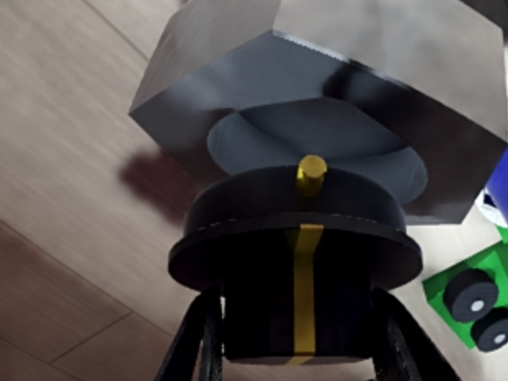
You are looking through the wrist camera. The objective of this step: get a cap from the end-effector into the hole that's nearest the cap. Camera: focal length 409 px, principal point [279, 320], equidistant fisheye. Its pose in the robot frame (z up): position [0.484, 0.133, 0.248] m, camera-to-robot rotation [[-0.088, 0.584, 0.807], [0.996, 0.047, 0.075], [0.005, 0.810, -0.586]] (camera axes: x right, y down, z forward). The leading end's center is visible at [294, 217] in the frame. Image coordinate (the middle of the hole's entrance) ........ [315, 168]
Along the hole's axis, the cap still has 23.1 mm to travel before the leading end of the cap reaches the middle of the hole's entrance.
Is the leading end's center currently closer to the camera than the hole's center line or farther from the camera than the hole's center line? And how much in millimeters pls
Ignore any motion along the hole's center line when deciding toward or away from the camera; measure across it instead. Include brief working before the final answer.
Leading end at [294, 217], hole at [315, 168]
Gap along the axis ≈ 23.1 mm
Pushed straight in, it lands at [307, 155]
Its miss has a component of 11.1 px closer to the camera
Scale that way ≈ 1.25 px/mm
Offset = 11.1 / 1.25 = 8.9 mm
=> closer, 8.9 mm
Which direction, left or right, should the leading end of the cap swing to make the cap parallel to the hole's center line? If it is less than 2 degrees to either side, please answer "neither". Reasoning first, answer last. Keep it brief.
Leading end at [294, 217]
30 mm back along its center line: [296, 308]
If it were straight, that would be at [276, 308]
The difference has a component of 19.7 px right
At about 3.26 px/mm, that's 19.7 / 3.26 = 6.0 mm
Its rear end leans asin(6.0 / 30) = 12° that way, so its leading end points left
=> right
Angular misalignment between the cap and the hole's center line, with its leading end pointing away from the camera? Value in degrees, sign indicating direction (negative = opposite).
6
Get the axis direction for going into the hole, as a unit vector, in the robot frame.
[-0.53, 0.16, -0.83]
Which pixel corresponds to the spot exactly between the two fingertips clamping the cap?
[295, 300]
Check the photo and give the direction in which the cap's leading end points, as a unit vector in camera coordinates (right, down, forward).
[0.00, -0.99, 0.16]
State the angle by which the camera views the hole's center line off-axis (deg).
64 degrees
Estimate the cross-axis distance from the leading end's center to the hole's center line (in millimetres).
9.6 mm
